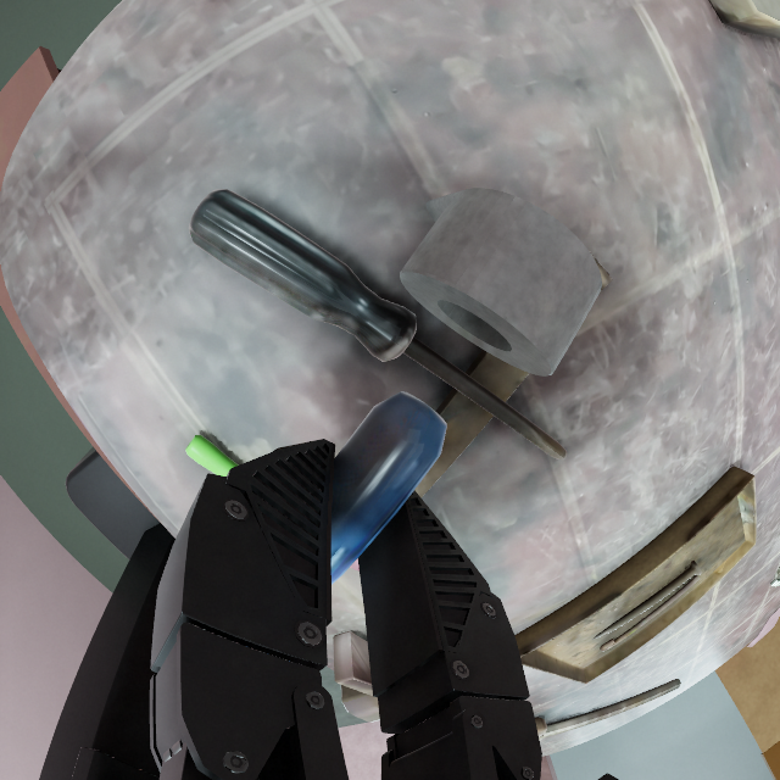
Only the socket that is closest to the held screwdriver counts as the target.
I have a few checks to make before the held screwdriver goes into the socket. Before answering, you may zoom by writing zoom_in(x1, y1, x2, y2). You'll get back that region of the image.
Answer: zoom_in(210, 260, 570, 620)
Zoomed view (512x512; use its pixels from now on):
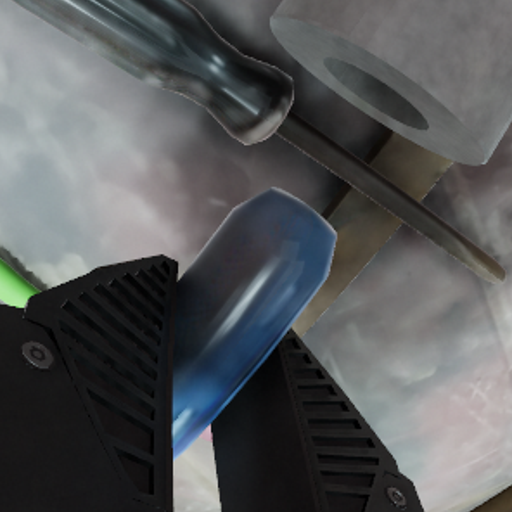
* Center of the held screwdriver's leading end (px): (308, 205)
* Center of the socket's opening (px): (375, 94)
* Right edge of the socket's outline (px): (427, 129)
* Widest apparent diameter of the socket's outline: 126 px
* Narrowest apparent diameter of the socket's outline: 26 px
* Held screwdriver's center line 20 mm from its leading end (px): (249, 283)
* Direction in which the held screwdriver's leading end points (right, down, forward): [0.58, -0.79, -0.20]
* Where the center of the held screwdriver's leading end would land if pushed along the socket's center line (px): (381, 95)
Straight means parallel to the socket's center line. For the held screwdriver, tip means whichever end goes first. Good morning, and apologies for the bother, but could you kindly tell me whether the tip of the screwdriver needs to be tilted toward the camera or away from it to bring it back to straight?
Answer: Away
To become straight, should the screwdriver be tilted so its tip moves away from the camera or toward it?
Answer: It should be tilted so its tip moves away from the camera.
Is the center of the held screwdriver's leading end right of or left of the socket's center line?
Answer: Right
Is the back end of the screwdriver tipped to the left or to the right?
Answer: left
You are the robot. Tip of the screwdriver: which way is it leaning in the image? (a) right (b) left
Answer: a
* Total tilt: 9°
